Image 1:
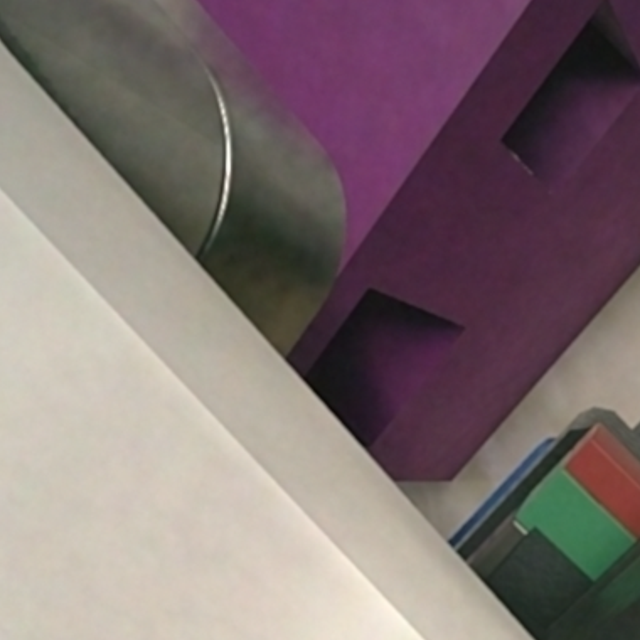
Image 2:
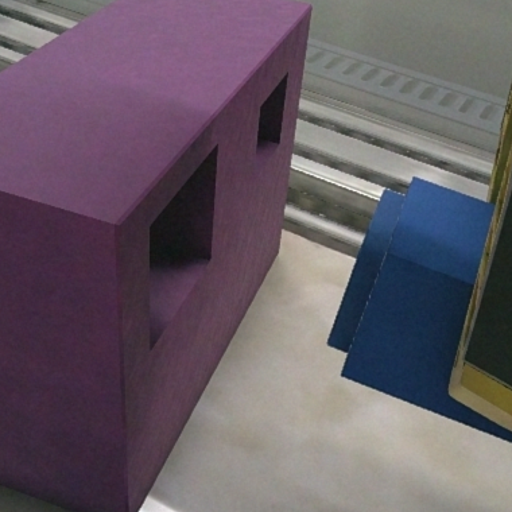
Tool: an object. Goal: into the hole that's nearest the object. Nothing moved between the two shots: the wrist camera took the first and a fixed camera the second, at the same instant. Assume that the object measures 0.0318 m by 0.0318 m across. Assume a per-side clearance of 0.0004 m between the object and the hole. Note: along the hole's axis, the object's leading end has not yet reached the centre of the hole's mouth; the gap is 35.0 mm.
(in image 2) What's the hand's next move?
Swing the object's tail end 4° up in the image and 3° closer to the camera, pivoting on its leading end. Twist it 4° counterclockwise, as seen from its tail end. Move the object 6 mm down in the image and 4 mm closer to the camera. Then push it straight in.

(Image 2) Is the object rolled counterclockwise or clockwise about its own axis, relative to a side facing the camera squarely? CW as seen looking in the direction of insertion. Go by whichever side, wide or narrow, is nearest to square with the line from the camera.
counterclockwise
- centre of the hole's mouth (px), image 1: x=370, y=379
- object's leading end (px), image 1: x=514, y=492
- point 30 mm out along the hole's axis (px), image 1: x=475, y=499
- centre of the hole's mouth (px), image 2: x=184, y=245
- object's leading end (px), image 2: x=355, y=265
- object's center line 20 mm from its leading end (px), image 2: x=448, y=299
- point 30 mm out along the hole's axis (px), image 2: x=322, y=286
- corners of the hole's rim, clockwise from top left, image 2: x=218, y=142, x=210, y=259, x=149, y=352, x=149, y=226
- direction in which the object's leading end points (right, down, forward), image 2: [-0.93, -0.34, 0.11]
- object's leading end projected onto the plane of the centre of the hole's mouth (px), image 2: x=198, y=220
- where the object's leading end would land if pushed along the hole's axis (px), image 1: x=386, y=348
